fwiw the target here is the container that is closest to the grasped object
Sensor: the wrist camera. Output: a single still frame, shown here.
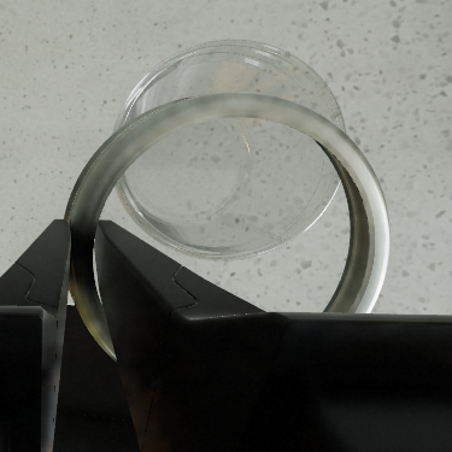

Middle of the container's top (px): [226, 150]
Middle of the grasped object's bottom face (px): [205, 243]
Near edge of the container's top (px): [113, 152]
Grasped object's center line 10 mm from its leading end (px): [220, 251]
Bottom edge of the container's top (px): [223, 260]
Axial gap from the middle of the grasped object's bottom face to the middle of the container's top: 2.67 cm
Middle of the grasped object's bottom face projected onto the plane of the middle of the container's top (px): [183, 234]

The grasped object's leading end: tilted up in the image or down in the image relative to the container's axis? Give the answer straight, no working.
Up

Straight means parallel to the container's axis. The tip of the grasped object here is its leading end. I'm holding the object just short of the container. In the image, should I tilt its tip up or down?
Down

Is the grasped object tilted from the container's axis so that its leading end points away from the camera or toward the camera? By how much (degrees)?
7.2° toward

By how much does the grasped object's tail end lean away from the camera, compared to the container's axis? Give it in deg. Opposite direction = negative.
+7.2

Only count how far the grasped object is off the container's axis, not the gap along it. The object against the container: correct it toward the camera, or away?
away
